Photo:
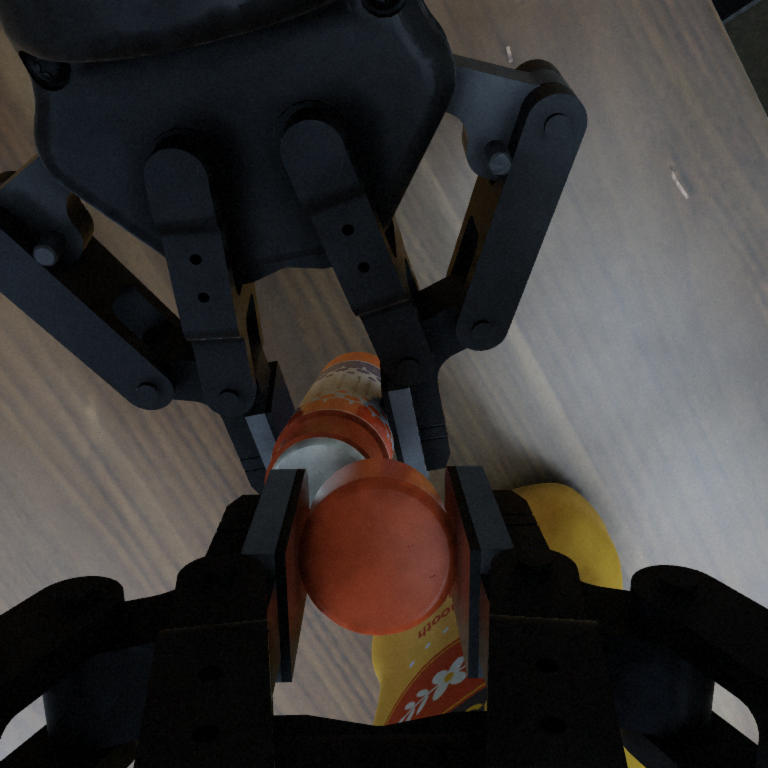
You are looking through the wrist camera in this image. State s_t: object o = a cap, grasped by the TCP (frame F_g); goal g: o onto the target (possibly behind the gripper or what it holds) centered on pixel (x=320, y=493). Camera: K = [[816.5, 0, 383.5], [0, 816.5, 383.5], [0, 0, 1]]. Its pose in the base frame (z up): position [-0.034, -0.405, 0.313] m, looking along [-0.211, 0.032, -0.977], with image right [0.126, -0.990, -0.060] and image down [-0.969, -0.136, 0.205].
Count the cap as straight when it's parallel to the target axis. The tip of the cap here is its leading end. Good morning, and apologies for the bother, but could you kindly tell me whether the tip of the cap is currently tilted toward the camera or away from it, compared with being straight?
Away

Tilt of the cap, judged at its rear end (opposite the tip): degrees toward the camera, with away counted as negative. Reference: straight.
10°

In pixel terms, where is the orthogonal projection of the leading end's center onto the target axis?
[314, 507]

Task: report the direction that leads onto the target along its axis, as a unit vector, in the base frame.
[0.00, 0.00, -1.00]

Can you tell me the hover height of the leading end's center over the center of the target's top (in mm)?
8.6

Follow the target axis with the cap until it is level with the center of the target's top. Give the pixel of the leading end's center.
[380, 511]

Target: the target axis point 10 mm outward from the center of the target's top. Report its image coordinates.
[313, 510]

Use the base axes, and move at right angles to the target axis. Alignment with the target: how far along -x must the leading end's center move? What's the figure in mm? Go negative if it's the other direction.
-2.1

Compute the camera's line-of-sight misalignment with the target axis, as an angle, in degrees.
21

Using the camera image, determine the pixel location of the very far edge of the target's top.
[306, 542]

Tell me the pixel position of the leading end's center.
[377, 526]

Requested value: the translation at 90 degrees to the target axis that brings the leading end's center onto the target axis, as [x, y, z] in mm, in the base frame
[2.1, 12.8, 0.0]

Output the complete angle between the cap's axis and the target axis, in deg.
10
